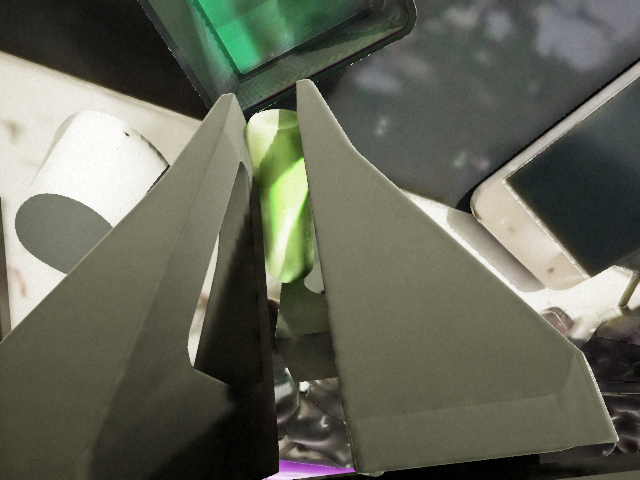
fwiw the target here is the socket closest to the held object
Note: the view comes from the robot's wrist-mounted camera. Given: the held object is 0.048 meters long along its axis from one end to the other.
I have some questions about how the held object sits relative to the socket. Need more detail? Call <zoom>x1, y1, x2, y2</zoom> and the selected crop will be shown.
<zoom>100, 90, 420, 410</zoom>
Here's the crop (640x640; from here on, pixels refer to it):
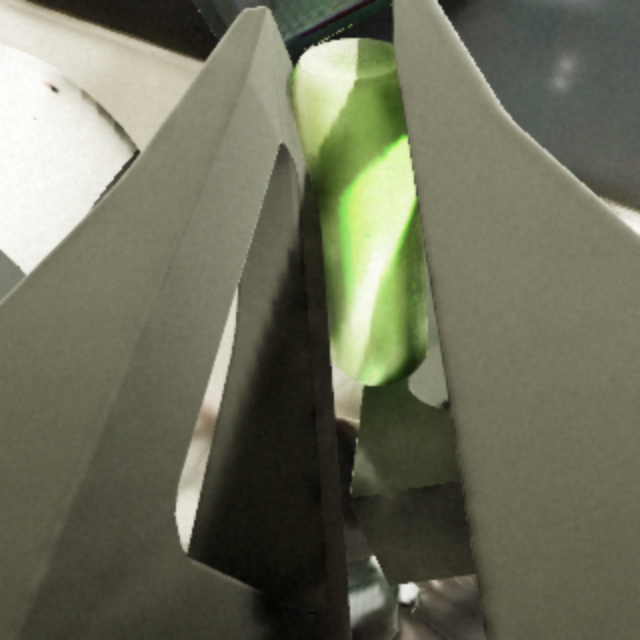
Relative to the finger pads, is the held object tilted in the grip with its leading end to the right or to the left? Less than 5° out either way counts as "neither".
Left
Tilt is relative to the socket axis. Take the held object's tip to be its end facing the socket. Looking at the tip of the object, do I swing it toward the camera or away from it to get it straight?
Toward
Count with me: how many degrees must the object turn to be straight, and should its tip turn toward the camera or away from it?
7.0 degrees, toward the camera.
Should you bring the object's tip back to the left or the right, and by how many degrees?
The right, 12.2°
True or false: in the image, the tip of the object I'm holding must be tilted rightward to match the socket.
True
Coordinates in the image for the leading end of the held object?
(379, 363)
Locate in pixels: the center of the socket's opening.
(462, 371)
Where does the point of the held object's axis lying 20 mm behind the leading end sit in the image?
(370, 256)
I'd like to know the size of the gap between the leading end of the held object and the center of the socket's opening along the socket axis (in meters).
0.0051
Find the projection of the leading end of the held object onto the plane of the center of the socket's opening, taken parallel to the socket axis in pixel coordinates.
(389, 388)
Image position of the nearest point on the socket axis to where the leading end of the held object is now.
(454, 346)
